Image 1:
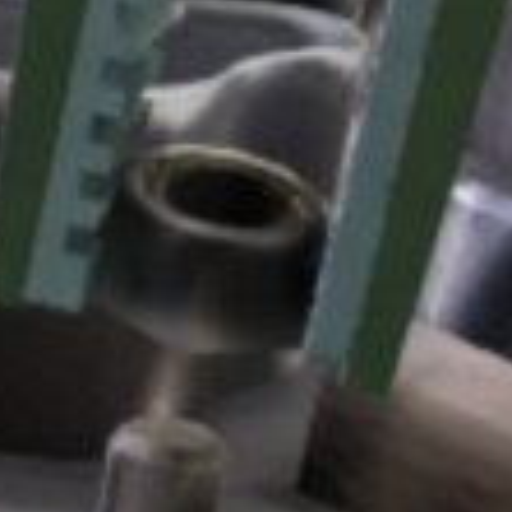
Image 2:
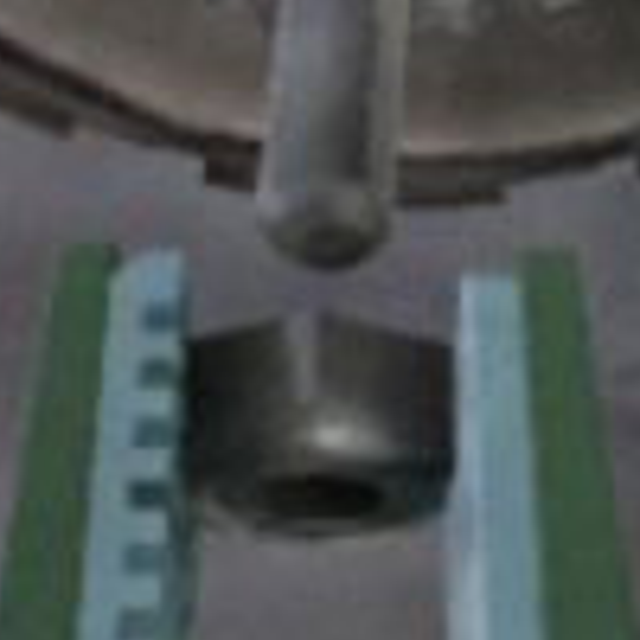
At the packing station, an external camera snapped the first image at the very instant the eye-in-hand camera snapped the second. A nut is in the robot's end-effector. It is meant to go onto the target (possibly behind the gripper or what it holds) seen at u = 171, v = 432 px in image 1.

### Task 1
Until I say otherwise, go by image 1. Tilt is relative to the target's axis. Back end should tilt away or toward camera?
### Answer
away
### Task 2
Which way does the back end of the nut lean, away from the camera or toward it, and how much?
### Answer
Toward the camera, 11 degrees.
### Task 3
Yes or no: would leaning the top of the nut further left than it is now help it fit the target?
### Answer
yes
